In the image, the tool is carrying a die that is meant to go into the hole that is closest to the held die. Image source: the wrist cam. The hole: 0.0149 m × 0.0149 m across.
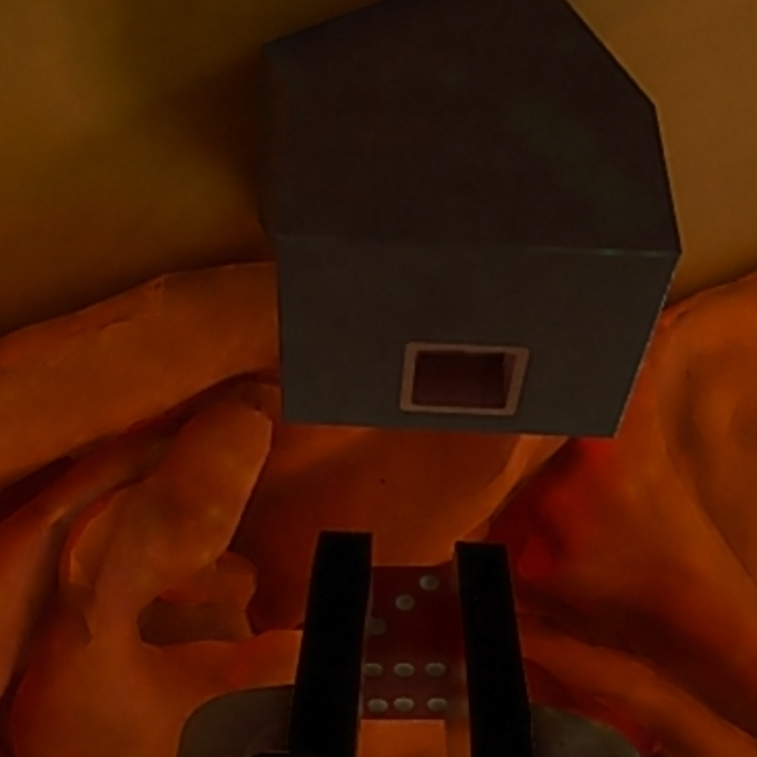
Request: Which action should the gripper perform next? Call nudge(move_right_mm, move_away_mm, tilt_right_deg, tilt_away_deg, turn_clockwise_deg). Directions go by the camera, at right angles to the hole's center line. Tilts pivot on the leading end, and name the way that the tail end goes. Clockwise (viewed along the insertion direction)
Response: nudge(8.4, -2.6, 0, 15, 6)
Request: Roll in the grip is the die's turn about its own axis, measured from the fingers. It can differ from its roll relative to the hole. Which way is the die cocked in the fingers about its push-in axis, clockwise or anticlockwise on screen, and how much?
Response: anticlockwise, 6°
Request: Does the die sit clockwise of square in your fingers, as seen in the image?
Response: No
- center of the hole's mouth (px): (462, 380)
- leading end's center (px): (405, 599)
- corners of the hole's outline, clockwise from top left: (416, 349), (517, 353), (505, 409), (410, 405)
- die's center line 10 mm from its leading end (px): (405, 660)
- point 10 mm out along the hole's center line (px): (463, 436)
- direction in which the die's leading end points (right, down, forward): [0.06, -0.57, 0.82]
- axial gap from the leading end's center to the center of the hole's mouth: 34.4 mm
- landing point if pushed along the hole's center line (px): (407, 389)
